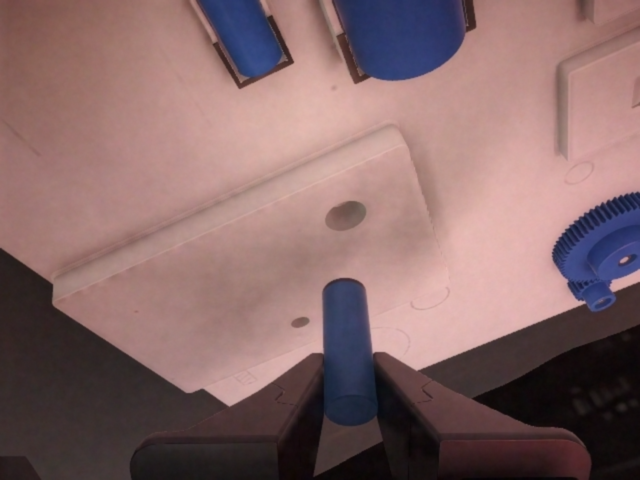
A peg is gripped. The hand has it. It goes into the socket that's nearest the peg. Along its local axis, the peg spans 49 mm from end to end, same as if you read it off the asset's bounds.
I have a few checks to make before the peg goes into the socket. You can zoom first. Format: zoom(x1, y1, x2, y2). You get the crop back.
zoom(120, 130, 460, 470)
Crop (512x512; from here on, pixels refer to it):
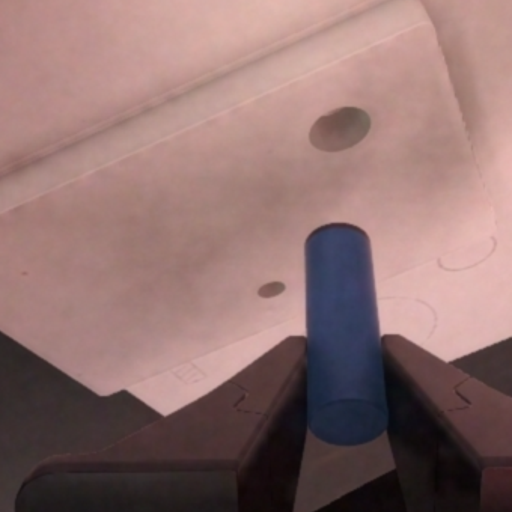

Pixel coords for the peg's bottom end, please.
(337, 245)

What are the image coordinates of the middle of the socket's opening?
(340, 130)

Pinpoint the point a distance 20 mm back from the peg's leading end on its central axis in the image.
(341, 309)

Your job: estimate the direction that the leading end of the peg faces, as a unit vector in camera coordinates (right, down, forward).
[-0.01, -0.64, 0.77]

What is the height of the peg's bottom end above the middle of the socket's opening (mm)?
33.0

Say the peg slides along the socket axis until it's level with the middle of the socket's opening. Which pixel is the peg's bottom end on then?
(303, 145)

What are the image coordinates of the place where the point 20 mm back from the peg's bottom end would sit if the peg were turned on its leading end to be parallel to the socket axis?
(361, 315)

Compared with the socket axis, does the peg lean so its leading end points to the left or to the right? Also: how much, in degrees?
10° right

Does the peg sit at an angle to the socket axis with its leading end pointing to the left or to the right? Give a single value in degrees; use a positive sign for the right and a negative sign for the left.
+10

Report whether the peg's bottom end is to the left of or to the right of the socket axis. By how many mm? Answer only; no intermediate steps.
10.5 mm left

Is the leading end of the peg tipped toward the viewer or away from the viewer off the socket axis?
Away
